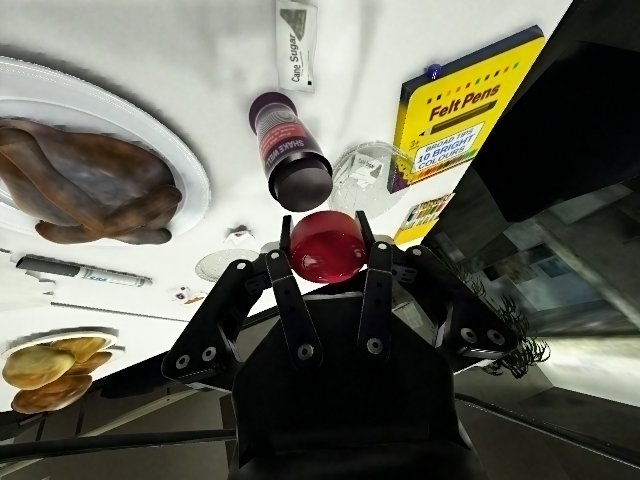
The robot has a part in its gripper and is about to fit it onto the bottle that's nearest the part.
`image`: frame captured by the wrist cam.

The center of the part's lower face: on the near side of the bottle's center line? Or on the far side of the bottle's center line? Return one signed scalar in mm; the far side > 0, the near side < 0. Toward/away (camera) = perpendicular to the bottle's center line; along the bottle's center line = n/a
15.5
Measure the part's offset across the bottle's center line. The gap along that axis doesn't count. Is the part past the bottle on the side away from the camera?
Yes
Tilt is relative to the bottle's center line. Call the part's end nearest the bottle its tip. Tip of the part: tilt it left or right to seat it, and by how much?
Left by 11°
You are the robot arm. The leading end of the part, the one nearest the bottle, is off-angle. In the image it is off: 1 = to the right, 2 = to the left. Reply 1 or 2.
1
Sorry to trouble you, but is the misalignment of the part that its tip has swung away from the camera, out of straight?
Yes
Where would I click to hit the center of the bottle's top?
(306, 192)
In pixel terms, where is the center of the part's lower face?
(325, 239)
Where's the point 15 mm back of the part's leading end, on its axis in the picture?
(327, 254)
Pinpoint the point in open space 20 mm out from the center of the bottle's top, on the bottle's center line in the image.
(315, 212)
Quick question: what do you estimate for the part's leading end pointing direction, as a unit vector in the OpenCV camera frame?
[-0.06, -0.67, 0.74]
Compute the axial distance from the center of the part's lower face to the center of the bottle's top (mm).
33.6
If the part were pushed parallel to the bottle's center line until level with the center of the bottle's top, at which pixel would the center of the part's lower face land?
(311, 205)
